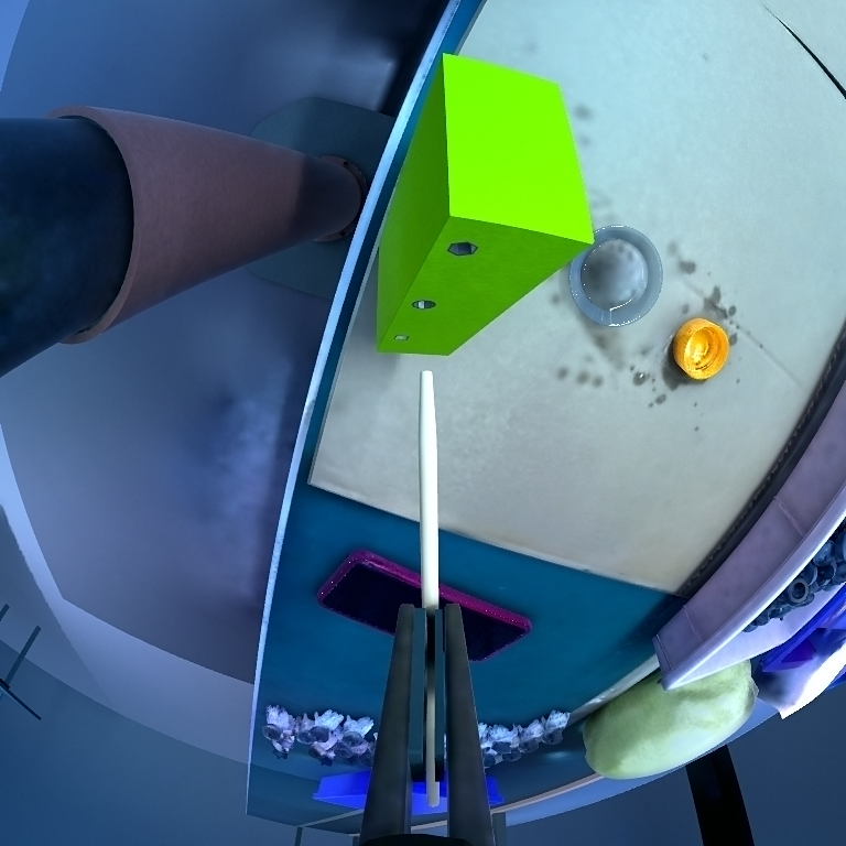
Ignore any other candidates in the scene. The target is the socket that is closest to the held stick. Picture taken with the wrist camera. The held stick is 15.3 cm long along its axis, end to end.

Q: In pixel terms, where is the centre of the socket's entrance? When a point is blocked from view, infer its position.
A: (423, 304)

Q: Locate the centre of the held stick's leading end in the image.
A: (425, 370)

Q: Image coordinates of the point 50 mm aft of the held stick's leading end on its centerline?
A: (429, 554)

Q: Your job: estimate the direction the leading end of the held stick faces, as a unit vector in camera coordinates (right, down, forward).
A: [-0.02, -1.00, 0.02]

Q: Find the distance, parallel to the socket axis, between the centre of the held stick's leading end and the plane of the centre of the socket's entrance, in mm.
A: 17.6 mm

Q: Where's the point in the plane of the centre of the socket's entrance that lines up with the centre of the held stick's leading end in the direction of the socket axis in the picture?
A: (425, 308)

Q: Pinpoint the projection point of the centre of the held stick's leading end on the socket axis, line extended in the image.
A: (424, 367)

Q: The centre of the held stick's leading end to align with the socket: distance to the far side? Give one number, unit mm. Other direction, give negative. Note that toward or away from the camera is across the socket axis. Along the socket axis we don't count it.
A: -3.3

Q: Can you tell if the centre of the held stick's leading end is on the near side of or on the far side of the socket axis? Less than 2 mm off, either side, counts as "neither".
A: Far side

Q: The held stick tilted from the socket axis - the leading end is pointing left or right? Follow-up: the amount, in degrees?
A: Left, 1°

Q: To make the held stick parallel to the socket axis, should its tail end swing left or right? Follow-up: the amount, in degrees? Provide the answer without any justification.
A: Left, 1°

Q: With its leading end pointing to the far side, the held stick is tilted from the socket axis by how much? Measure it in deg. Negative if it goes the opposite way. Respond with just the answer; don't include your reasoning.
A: -3

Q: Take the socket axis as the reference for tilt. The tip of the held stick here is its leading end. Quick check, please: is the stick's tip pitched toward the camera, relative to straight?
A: Yes
